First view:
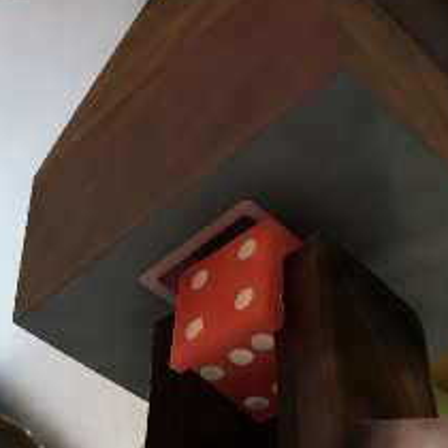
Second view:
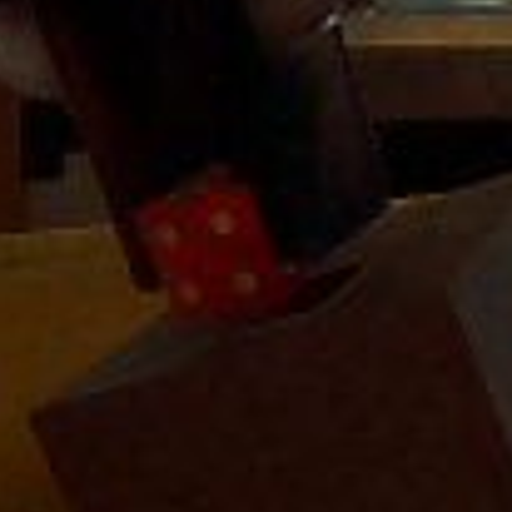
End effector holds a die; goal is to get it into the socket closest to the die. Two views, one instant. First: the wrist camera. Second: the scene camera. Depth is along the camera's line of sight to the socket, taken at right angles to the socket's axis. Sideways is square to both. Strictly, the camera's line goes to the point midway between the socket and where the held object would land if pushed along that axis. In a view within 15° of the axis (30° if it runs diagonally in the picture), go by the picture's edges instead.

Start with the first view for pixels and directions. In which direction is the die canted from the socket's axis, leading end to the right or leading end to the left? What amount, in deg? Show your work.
Leading end at x=264, y=277
10 mm back along its center line: x=261, y=342
If it were straight, that would be at x=271, y=342
The difference has a component of 9.3 px to the left
At about 9.14 px/mm, that's 9.3 / 9.14 = 1.0 mm
Its tail end leans asin(1.0 / 10) = 6° that way, so its leading end points to the right
Answer: right, 6°

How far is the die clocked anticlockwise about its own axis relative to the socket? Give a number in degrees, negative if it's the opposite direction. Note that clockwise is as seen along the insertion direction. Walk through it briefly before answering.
Across its leading end, its midline runs from x=220, y=304 to x=311, y=248
Matched to the socket, that would run from x=220, y=304 to x=311, y=248
So it's rolled about 0°
Answer: 0

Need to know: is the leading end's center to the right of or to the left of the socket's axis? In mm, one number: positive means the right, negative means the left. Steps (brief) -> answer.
Leading end at x=264, y=277, socket at x=242, y=278
Gap along the axis ≈ 2.6 mm
Pushed straight in, it lands at x=262, y=261
Its miss has a component of 21.4 px to the right
Scale that way ≈ 8.38 px/mm
Offset = 21.4 / 8.38 = 2.6 mm
Answer: 2.6

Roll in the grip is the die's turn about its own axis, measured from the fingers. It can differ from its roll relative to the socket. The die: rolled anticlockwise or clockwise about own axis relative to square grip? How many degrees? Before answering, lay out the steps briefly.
Across its leading end, its midline runs from x=220, y=304 to x=311, y=248
Square in the fingers, that would run from x=217, y=302 to x=313, y=250
So it's rolled about 4° anticlockwise
Answer: anticlockwise, 4°

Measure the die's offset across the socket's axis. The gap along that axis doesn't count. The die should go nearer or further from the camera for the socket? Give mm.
Further, 2.6 mm.

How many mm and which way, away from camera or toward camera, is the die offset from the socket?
2.6 mm toward the camera.

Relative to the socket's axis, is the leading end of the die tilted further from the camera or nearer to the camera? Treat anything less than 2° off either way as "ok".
ok
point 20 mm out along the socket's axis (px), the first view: x=253, y=411
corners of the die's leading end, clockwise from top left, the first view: x=177, y=272, x=268, y=213, x=350, y=281, x=260, y=333
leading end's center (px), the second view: x=258, y=286
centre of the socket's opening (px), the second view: x=294, y=297
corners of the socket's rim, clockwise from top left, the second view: x=209, y=340, x=270, y=288, x=372, y=257, x=320, y=308
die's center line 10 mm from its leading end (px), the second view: x=229, y=210
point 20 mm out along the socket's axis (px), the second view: x=229, y=143
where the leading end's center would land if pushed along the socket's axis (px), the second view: x=267, y=306
